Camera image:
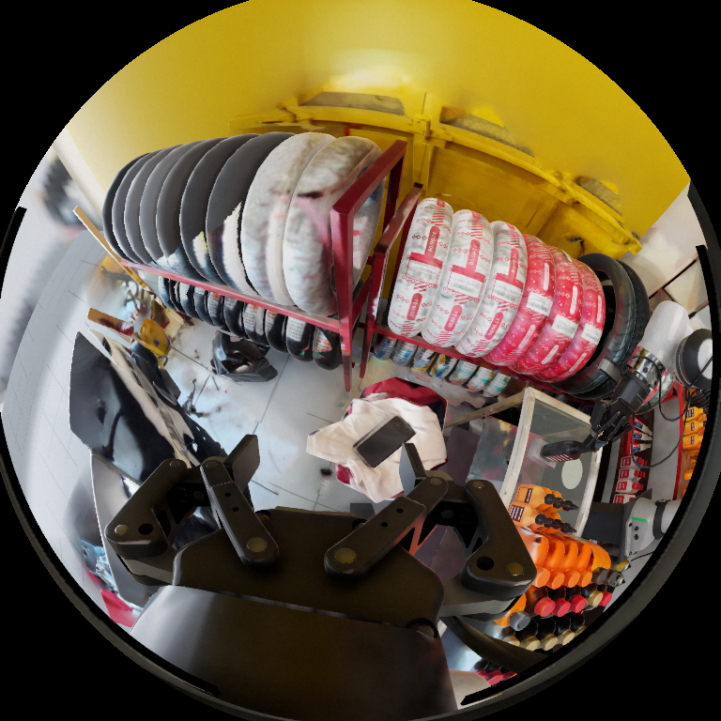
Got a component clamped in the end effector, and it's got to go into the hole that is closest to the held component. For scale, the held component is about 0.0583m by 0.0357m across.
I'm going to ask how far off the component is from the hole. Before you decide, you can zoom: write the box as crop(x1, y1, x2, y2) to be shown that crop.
crop(520, 420, 620, 520)
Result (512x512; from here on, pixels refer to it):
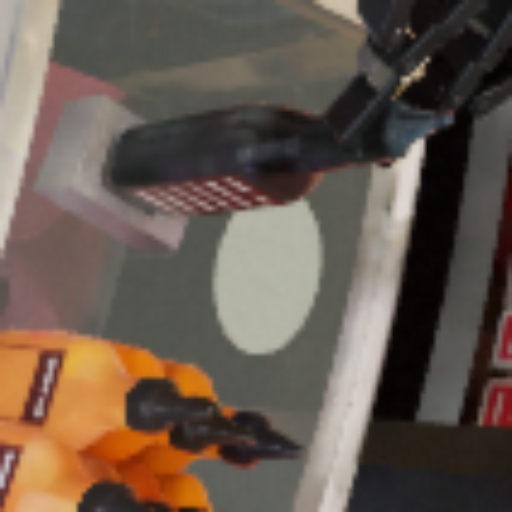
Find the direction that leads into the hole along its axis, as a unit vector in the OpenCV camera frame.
[-0.03, 0.34, 0.94]
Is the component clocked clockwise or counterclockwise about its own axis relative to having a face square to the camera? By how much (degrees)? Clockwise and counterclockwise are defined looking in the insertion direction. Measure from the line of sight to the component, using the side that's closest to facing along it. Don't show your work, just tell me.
Clockwise, 27°
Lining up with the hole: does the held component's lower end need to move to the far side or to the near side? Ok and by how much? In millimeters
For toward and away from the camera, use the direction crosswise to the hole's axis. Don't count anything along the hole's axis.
Hard to tell from this view: somewhere between 11.0 mm to the near side and 5.0 mm to the far side. A closer look or another angle would help.
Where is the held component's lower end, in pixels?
(147, 173)
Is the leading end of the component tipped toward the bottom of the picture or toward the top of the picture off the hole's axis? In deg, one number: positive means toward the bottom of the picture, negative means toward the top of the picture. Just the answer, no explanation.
2
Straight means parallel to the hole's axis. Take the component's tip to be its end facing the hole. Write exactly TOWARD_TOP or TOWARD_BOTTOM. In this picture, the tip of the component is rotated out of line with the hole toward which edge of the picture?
TOWARD_BOTTOM
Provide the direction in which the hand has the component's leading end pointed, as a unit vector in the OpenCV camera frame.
[-0.05, 0.38, 0.92]
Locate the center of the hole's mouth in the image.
(143, 173)
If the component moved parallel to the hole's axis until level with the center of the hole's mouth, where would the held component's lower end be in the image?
(143, 173)
